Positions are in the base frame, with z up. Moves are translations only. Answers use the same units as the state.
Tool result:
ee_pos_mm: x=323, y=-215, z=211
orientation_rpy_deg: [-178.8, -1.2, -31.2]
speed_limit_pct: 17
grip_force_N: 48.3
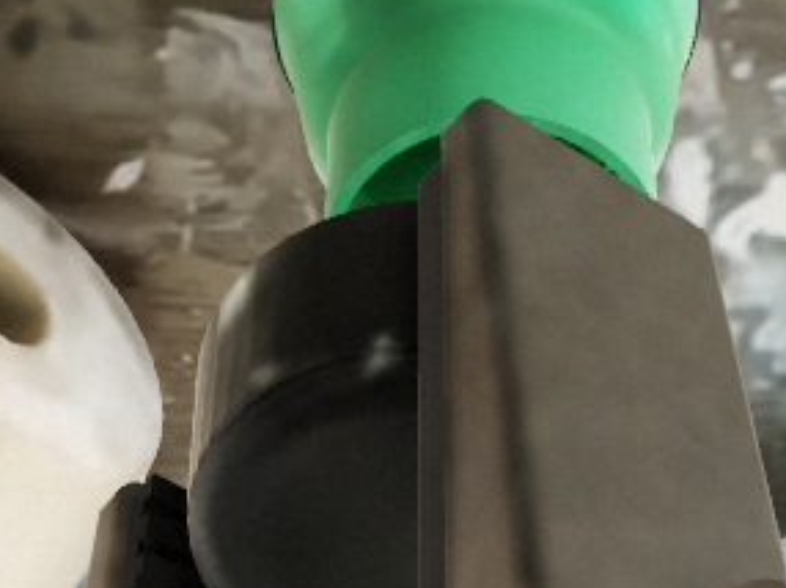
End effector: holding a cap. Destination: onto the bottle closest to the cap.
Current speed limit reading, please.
17%
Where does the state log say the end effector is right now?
x=323, y=-215, z=211
